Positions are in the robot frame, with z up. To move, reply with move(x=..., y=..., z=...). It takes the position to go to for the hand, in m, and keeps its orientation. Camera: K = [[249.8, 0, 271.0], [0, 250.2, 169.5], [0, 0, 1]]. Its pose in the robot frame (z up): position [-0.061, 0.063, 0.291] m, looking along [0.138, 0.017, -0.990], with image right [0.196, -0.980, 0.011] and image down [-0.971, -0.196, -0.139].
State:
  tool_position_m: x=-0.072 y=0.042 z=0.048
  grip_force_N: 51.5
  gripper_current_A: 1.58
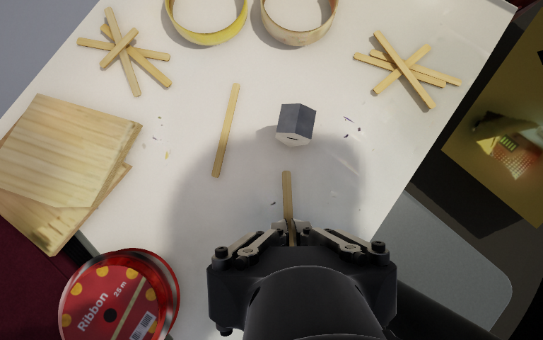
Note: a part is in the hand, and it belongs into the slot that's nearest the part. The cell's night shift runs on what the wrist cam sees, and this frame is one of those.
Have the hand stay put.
move(x=-0.072, y=0.042, z=0.048)
